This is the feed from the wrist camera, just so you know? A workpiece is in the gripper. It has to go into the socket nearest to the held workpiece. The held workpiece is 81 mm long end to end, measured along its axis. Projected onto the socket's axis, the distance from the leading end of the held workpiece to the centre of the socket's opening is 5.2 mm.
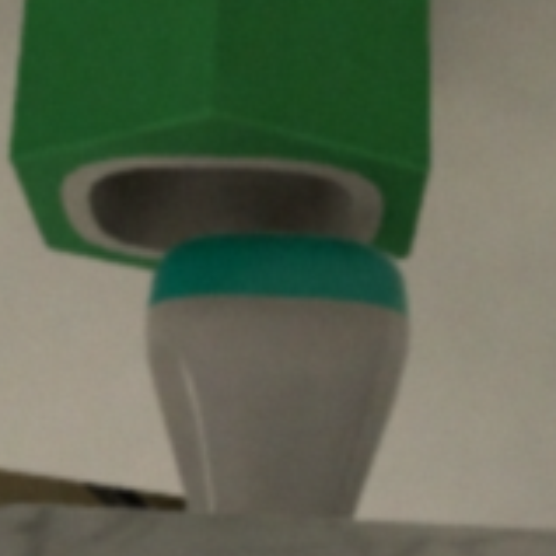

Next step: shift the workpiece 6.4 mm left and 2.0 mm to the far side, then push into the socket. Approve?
Yes. It's already straight, so go ahead.
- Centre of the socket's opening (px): (222, 214)
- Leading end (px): (280, 255)
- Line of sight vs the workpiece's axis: 69°
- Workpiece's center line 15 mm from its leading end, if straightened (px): (276, 392)
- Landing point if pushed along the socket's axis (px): (282, 209)
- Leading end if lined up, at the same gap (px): (220, 259)
